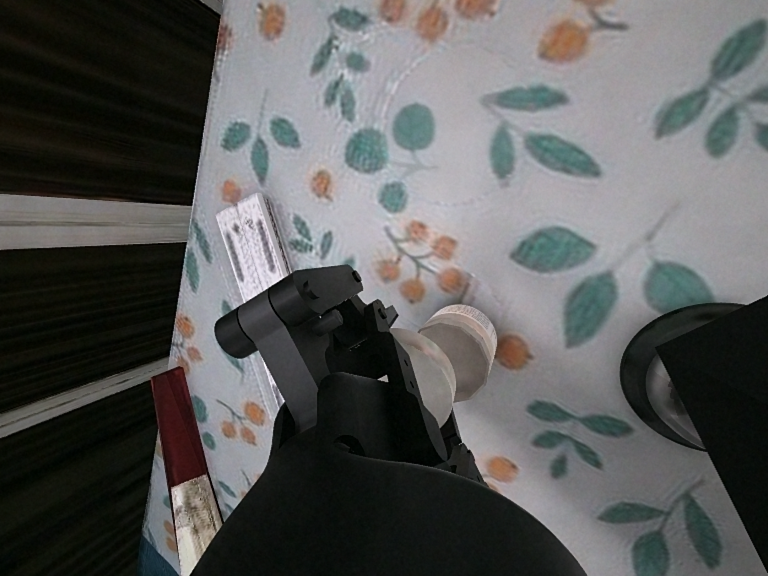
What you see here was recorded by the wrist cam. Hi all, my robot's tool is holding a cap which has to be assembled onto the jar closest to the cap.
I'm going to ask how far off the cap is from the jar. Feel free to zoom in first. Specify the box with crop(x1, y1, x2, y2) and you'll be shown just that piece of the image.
crop(320, 250, 530, 460)
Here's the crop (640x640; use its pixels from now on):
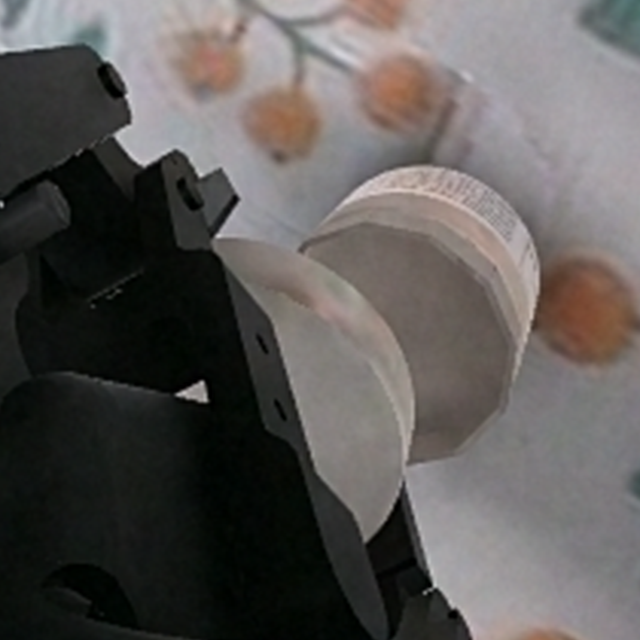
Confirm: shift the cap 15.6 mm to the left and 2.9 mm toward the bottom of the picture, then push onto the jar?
Not yet. That move goes the wrong way. Swing the cap's tail end 6 degrees to the left and 8 degrees toward the top of the picture, pivoting on its leading end. Move the cap 15.6 mm to the right and 2.9 mm toward the bottom of the picture. Then push it straight on.
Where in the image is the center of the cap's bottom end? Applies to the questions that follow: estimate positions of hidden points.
(245, 387)
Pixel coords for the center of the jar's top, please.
(382, 346)
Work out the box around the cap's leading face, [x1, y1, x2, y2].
[94, 236, 414, 524]
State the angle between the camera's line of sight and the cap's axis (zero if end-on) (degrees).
37 degrees
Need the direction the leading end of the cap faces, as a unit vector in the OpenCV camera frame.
[0.30, -0.32, 0.90]
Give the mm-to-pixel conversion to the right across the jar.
5.3
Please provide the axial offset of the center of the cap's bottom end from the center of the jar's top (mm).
31.5 mm
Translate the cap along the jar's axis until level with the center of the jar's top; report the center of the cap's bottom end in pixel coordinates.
(303, 318)
